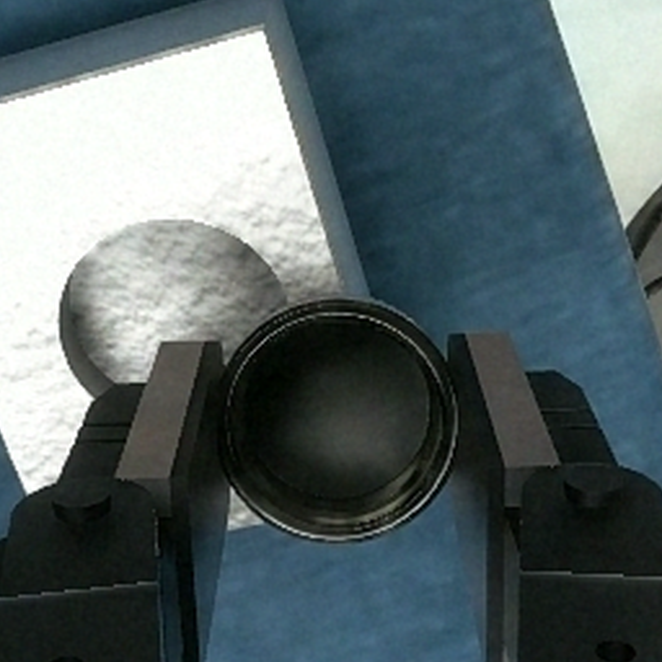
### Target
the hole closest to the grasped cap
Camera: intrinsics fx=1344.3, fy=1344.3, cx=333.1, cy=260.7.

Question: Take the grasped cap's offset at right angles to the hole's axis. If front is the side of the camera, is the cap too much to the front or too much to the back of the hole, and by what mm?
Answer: Too much to the back, 4.2 mm.

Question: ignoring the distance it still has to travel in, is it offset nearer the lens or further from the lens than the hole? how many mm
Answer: further from the lens, 4.2 mm

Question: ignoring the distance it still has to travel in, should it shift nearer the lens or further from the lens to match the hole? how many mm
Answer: nearer the lens, 4.2 mm

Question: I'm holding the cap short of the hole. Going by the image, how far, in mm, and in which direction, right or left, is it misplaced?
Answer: 20.4 mm, right

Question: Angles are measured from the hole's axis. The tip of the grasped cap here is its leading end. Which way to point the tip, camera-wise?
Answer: Toward the camera.

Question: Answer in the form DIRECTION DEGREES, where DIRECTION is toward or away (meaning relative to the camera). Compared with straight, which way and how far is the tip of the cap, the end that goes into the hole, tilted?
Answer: away 16

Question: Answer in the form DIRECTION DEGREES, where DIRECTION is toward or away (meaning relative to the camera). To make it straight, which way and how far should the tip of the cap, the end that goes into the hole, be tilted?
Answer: toward 16
